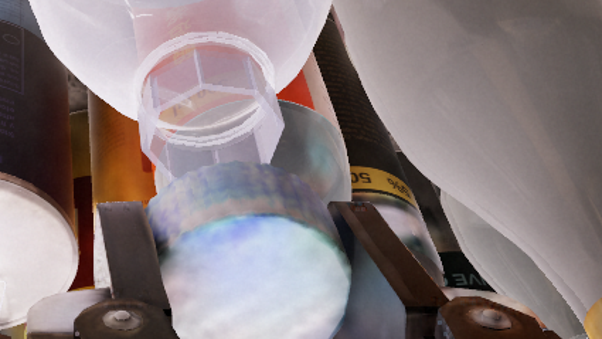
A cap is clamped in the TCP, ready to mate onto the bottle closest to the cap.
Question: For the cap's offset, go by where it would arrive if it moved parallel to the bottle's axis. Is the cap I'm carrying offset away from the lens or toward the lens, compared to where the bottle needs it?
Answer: It's offset toward the lens.
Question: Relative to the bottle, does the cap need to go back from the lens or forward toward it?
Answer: Back from the lens, 6.2 mm.
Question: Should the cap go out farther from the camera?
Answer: Yes
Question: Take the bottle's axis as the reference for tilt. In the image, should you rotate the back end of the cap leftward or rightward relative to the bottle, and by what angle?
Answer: Leftward, 3°
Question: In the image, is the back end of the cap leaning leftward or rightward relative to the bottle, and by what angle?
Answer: Rightward, 3°
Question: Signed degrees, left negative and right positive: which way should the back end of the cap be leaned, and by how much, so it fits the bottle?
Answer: -3°
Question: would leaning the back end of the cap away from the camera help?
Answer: yes
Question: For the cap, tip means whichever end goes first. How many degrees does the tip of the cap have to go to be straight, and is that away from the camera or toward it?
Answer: 10°, toward the camera
